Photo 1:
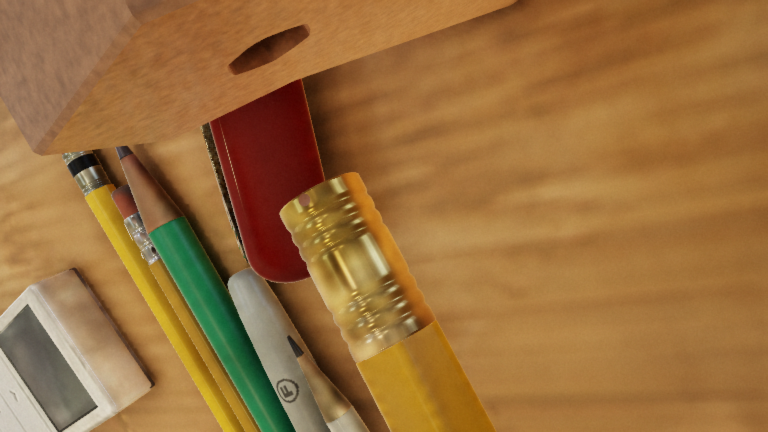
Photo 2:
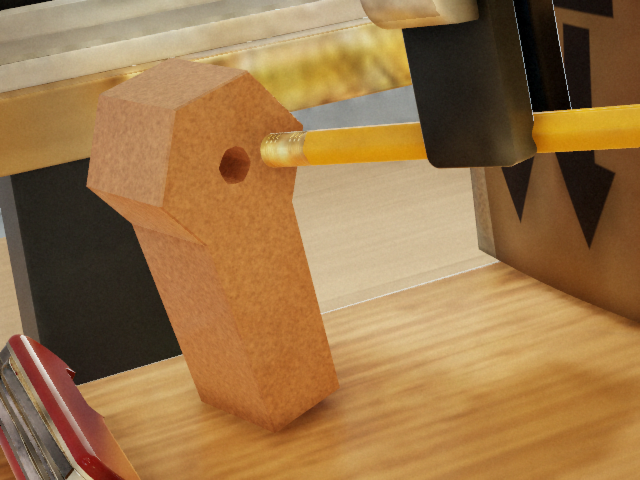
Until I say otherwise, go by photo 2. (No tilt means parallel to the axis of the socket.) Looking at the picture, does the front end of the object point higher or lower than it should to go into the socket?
lower
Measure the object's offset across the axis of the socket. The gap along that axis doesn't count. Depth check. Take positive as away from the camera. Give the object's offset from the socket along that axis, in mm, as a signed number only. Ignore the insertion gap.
-1
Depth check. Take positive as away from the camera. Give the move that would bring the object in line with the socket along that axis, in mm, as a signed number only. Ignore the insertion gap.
+1
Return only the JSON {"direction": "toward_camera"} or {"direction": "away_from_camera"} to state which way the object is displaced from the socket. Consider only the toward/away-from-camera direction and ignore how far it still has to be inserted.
{"direction": "toward_camera"}
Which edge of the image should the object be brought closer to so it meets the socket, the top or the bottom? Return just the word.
bottom
